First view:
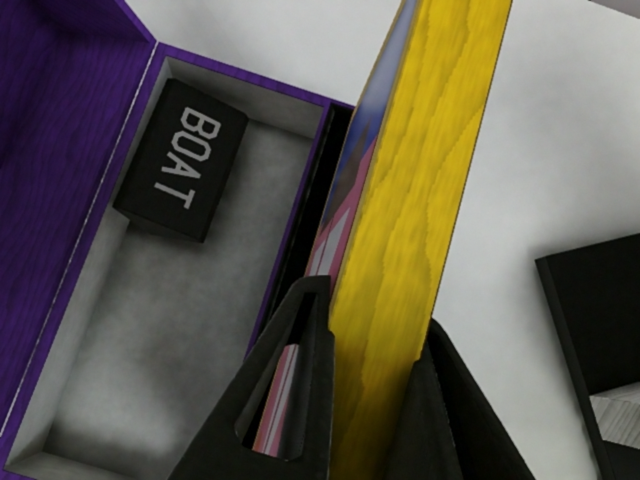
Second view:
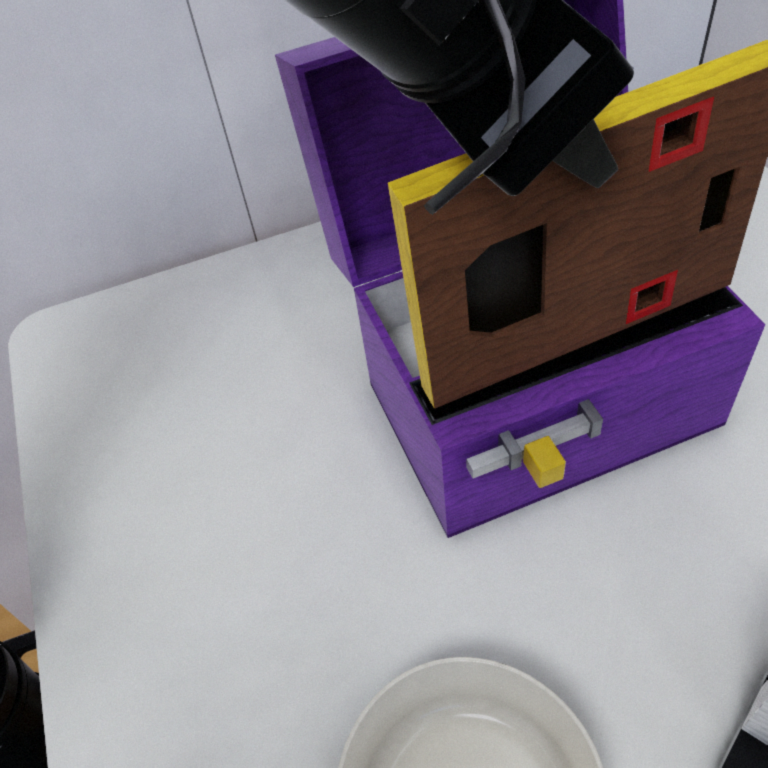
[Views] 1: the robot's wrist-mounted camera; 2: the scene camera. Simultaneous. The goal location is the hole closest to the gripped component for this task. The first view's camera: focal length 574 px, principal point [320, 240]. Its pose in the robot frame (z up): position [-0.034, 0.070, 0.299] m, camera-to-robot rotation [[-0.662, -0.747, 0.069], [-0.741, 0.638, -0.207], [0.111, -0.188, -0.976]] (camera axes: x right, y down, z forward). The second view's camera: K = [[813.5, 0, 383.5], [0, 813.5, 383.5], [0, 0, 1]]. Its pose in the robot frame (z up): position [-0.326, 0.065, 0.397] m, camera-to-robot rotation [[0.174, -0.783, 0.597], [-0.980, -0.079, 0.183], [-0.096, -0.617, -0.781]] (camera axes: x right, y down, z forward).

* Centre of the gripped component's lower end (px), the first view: [312, 319]
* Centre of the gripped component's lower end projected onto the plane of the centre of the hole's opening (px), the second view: [576, 350]
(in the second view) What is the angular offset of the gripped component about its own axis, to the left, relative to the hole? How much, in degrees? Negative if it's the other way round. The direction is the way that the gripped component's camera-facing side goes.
-0.5
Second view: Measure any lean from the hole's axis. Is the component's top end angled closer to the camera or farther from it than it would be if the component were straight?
It's angled closer to the camera.
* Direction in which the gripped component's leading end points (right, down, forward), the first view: [-0.10, 0.14, 0.98]
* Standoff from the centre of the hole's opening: 12.5 mm
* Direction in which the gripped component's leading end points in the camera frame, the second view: [0.14, 0.60, 0.79]
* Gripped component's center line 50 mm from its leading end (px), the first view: [327, 318]
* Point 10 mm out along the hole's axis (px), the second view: [579, 330]
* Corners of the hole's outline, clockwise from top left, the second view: [411, 383], [708, 272], [738, 303], [432, 420]
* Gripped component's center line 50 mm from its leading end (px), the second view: [584, 265]
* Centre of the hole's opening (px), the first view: [301, 310]
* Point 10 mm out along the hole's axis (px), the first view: [303, 308]
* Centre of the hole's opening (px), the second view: [577, 343]
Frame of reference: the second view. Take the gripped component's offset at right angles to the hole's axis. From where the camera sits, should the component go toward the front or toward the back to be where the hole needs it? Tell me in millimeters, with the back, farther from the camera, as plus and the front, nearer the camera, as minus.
+5.4 mm
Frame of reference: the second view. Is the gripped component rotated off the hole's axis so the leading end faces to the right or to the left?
Right
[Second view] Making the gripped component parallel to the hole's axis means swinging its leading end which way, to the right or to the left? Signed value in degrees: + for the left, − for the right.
+2.0
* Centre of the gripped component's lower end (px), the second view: [578, 334]
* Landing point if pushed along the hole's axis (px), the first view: [309, 321]
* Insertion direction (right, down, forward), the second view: [0.10, 0.62, 0.78]
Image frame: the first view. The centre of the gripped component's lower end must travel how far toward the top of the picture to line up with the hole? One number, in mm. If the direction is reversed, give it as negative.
+4.3
